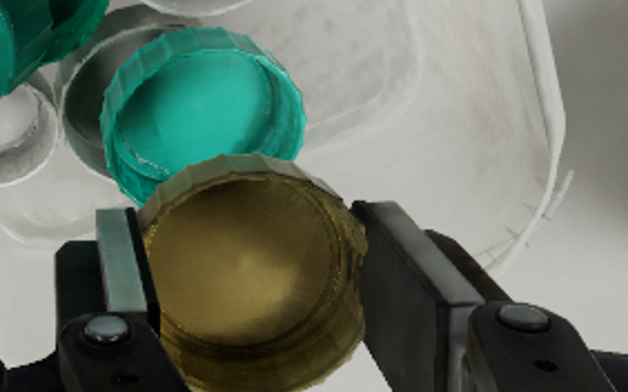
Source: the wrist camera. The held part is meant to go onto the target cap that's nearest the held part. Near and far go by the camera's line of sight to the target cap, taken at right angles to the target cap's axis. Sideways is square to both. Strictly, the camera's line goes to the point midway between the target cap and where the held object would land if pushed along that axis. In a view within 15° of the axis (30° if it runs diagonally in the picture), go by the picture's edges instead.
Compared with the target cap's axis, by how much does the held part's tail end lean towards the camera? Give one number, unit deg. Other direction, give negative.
15
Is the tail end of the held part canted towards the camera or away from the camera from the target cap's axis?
towards
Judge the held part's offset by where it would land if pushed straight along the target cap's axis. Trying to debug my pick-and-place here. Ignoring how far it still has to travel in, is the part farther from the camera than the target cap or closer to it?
Farther
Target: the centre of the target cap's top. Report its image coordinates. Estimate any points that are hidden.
(207, 139)
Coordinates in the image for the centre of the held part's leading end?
(238, 259)
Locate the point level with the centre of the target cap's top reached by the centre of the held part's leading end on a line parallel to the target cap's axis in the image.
(194, 153)
